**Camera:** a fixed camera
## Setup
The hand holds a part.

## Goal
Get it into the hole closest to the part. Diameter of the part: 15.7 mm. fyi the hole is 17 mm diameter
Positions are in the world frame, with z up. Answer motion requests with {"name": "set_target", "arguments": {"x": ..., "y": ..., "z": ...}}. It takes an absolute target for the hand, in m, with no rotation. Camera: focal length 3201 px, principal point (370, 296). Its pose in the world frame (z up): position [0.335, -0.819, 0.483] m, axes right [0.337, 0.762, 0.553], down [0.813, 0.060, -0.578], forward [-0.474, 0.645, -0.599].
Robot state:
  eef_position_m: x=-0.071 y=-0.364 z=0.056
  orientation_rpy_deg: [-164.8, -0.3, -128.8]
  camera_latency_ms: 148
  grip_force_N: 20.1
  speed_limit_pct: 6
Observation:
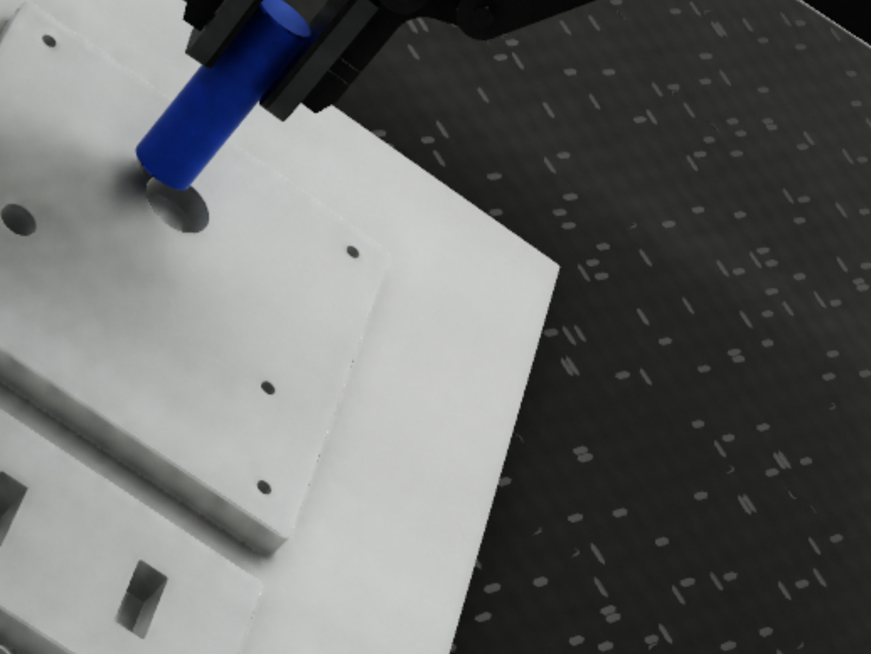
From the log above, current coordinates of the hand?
x=-0.071 y=-0.364 z=0.056
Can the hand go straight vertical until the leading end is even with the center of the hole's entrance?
{"name": "set_target", "arguments": {"x": -0.071, "y": -0.364, "z": 0.050}}
